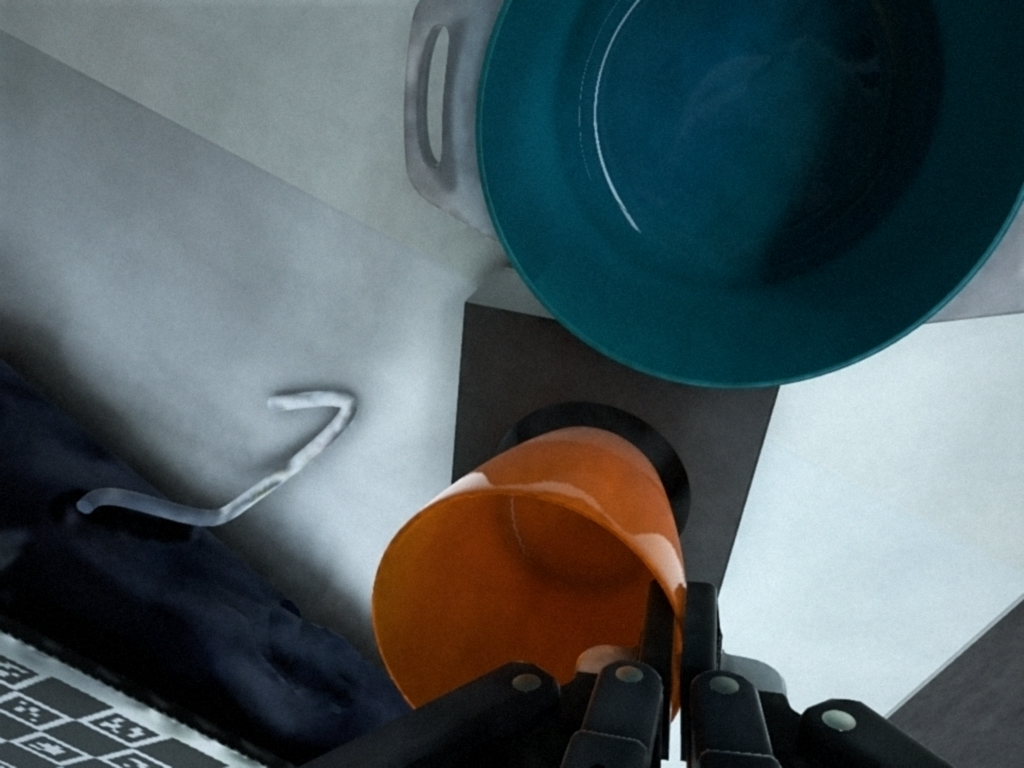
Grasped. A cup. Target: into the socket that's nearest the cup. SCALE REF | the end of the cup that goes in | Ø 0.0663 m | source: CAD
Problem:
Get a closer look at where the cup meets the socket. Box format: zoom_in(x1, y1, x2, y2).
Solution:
zoom_in(430, 258, 940, 768)
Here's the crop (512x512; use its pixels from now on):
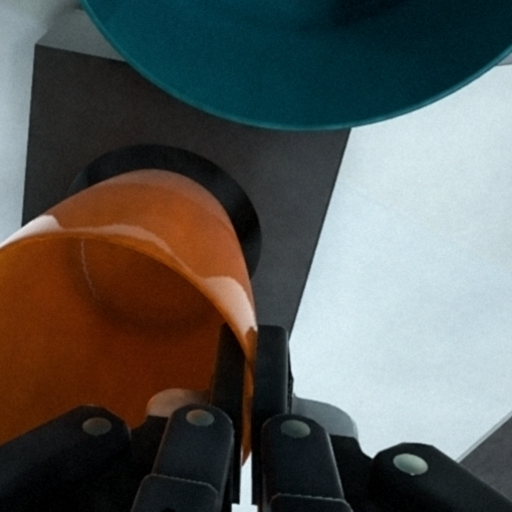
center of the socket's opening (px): (158, 234)
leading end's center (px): (157, 241)
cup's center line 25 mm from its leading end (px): (140, 277)
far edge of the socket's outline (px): (133, 309)
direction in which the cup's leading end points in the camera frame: [0.29, -0.28, 0.91]
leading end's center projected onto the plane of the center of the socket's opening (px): (159, 235)
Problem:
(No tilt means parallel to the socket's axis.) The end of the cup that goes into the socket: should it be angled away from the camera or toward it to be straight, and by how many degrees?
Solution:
Toward the camera, 7°
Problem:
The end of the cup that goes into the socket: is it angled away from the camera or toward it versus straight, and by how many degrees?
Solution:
Away from the camera, 7°
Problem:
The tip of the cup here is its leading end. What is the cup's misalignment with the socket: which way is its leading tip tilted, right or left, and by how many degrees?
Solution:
Right, 3 degrees
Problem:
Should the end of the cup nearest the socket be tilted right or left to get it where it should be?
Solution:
left
